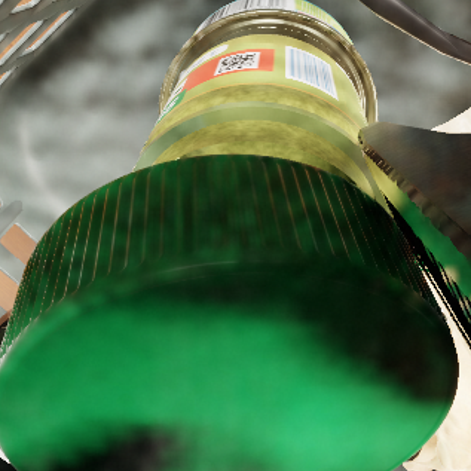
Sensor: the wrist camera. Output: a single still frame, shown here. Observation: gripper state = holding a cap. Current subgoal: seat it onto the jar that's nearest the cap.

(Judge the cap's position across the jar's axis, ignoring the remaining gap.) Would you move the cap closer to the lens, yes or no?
No

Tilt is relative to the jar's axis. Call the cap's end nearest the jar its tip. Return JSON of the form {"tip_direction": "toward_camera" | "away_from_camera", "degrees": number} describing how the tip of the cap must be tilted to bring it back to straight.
{"tip_direction": "away_from_camera", "degrees": 4.5}

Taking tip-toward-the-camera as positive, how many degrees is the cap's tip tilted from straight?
4.5 degrees

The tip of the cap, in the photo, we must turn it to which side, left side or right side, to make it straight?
right

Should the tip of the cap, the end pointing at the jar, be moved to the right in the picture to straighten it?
Yes

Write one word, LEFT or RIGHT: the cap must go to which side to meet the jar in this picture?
RIGHT

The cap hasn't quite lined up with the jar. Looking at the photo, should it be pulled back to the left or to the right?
It should be pulled back to the right.
